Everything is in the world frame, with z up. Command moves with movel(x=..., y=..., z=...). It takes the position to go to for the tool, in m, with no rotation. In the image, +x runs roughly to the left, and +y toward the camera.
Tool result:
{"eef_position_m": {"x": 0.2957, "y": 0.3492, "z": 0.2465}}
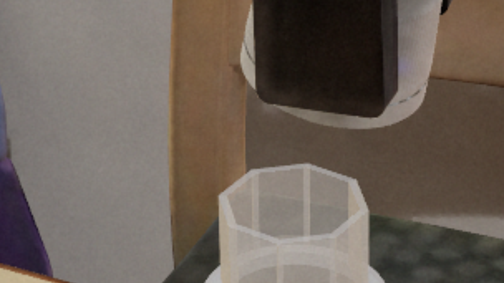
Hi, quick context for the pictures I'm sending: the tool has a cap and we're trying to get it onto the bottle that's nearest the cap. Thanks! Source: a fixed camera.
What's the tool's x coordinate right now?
0.2957

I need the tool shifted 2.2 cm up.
movel(x=0.2957, y=0.3492, z=0.2685)
